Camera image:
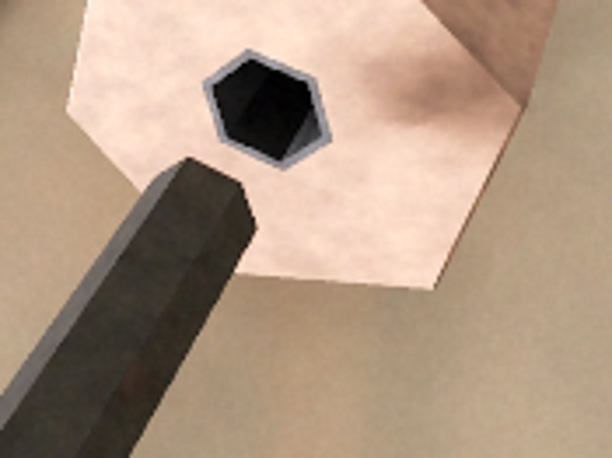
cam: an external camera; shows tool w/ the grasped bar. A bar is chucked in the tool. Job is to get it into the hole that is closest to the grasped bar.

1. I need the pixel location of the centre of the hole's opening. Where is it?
[265, 111]
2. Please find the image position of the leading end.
[205, 202]
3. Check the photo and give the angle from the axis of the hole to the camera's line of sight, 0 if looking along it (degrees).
39
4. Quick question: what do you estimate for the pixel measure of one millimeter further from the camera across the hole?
7.8
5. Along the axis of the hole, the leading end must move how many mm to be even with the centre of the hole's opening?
15 mm
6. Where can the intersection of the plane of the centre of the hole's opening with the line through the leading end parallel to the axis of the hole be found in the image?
[263, 110]
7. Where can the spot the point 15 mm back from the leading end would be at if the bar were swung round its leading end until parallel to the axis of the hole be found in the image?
[132, 315]
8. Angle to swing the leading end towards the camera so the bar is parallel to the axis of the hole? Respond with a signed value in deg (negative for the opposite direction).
-5
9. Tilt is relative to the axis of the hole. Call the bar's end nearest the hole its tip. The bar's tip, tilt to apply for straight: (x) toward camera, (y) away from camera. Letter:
y
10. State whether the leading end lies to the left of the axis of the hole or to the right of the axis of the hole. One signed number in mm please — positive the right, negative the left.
0
